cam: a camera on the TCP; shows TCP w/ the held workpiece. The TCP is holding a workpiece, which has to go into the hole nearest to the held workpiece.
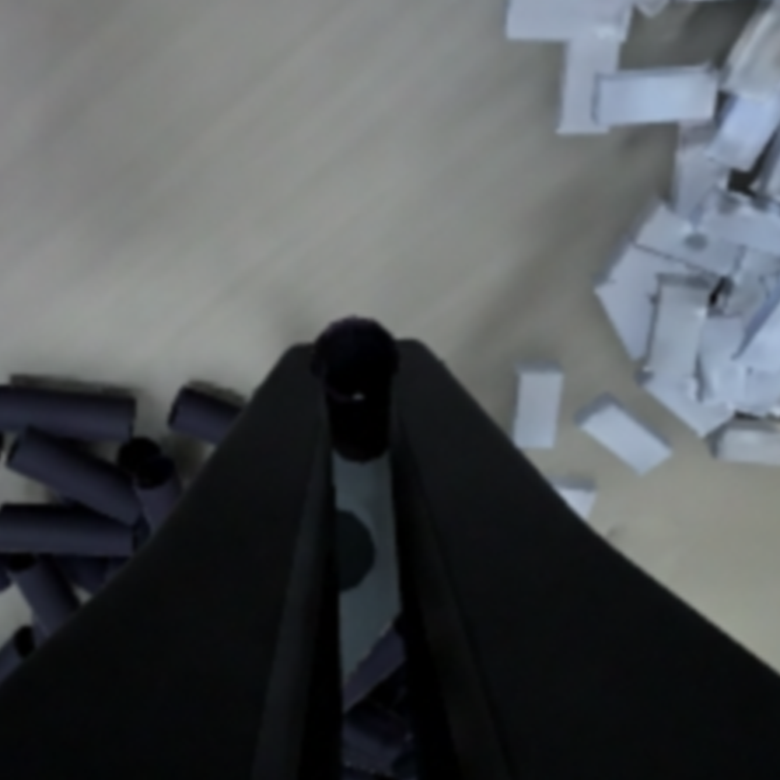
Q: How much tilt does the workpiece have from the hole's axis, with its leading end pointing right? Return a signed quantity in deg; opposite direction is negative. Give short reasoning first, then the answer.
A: Leading end at [360, 425]
20 mm back along its center line: [355, 360]
If it were straight, that would be at [360, 365]
The difference has a component of 4.2 px left
At about 13.91 px/mm, that's 4.2 / 13.91 = 0.3 mm
Its tail end leans asin(0.3 / 20) = 1° that way, so its leading end points right
Final answer: 1
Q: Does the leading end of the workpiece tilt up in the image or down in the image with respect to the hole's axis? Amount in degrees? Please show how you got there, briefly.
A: Leading end at [360, 425]
20 mm back along its center line: [355, 360]
If it were straight, that would be at [360, 365]
The difference has a component of 5.6 px up in the image
At about 14.08 px/mm, that's 5.6 / 14.08 = 0.4 mm
Its tail end leans asin(0.4 / 20) = 1° that way, so its leading end points down in the image
Final answer: 1° down
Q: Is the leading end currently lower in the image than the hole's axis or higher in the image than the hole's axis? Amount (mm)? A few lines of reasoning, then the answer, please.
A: Leading end at [360, 425], hole at [330, 541]
Gap along the axis ≈ 8.4 mm
Pushed straight in, it lands at [360, 444]
Its miss has a component of 97.4 px up in the image
Scale that way ≈ 11.47 px/mm
Offset = 97.4 / 11.47 = 8.5 mm
Final answer: 8.5 mm higher
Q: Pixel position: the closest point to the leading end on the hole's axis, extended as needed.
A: [328, 530]
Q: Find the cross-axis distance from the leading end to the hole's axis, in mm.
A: 9.0
